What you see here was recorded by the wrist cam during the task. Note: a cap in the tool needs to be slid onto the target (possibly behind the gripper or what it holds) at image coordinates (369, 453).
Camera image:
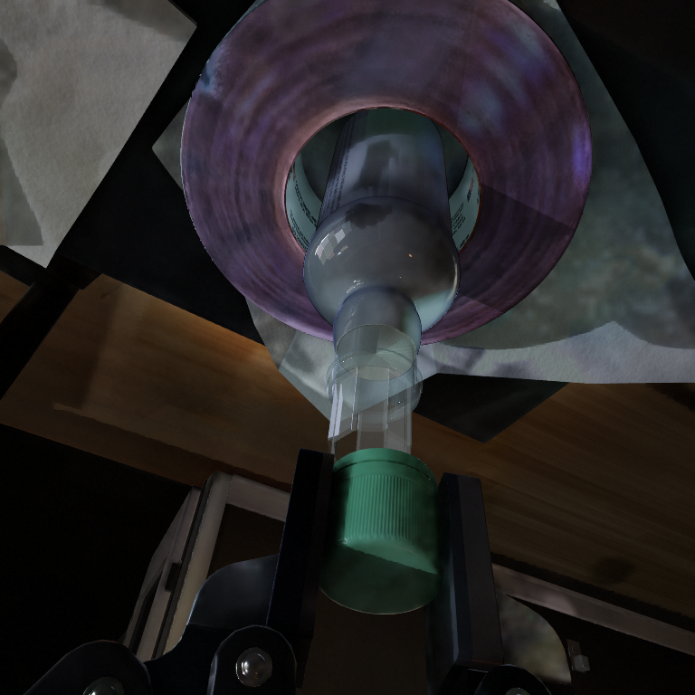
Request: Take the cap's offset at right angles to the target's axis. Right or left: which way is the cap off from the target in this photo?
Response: It's off to the right.
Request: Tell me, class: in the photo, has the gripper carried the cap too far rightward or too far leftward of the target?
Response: It has carried it too far rightward.
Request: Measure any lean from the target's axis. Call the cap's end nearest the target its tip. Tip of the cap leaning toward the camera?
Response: No
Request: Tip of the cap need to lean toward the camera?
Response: Yes
